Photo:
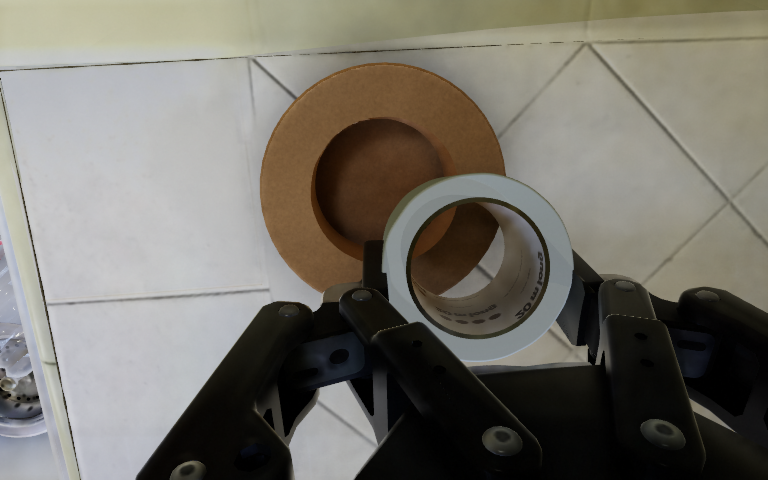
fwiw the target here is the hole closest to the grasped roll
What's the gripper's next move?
Tilt the grasped roll's tail end 4.5° right and 6.6° toward the bottom of the picture, pivoting on its leading end. Shift the grasped roll 26.7 mm left and 21.5 mm toward the top of the picture. Then slide it straight in.
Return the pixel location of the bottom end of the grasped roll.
[454, 248]
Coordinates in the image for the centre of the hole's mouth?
[385, 193]
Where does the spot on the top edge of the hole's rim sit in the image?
[385, 116]
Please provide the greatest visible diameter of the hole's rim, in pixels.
149 px
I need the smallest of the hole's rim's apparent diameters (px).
147 px
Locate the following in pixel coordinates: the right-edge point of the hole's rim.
[459, 192]
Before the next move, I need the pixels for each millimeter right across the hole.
2.5
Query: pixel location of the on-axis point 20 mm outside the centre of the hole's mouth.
[390, 200]
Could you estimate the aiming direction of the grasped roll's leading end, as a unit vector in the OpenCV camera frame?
[0.00, -0.11, 0.99]
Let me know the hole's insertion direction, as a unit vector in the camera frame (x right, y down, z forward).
[-0.08, -0.22, 0.97]
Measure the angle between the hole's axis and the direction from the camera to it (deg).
8.7°
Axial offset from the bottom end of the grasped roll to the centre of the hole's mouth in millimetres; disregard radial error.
Hard to tell from nearly end-on: about 0 to 13 mm. A look from the side would settle it.
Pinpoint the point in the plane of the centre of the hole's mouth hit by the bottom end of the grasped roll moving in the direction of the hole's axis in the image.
[451, 245]
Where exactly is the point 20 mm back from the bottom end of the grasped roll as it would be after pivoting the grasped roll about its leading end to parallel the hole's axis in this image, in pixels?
[466, 262]
